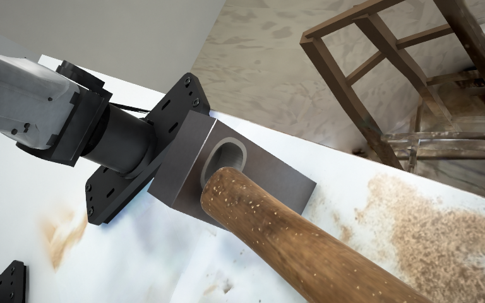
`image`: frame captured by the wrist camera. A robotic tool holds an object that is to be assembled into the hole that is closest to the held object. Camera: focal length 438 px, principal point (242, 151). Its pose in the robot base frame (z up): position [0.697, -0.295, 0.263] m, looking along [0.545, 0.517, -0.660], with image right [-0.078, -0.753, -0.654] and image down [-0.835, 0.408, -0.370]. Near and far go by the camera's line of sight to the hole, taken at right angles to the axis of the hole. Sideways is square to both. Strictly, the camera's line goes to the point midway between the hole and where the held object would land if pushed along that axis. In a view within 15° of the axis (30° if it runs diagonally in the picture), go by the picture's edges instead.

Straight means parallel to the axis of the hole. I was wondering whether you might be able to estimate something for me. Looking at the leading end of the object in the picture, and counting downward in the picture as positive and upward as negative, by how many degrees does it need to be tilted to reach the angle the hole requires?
+5.5°
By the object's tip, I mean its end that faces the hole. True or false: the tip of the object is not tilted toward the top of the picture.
False
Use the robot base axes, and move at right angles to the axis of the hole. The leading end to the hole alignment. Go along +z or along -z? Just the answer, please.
-z
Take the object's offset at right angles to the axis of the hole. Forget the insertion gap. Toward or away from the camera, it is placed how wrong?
Too much toward the camera
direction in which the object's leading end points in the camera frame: [-0.51, -0.29, 0.81]
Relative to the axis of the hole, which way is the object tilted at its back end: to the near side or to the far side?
near side
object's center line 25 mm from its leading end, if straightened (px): (243, 201)
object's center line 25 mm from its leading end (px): (238, 204)
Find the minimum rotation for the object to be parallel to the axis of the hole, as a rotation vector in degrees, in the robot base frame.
[4, -4, 5]
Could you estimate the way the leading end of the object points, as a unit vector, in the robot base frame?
[0.73, 0.68, -0.10]
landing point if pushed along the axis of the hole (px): (211, 184)
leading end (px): (217, 188)
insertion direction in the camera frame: [-0.62, -0.25, 0.75]
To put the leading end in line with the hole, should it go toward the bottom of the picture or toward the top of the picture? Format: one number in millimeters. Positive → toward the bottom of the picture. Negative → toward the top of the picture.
-12.9
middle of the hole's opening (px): (224, 167)
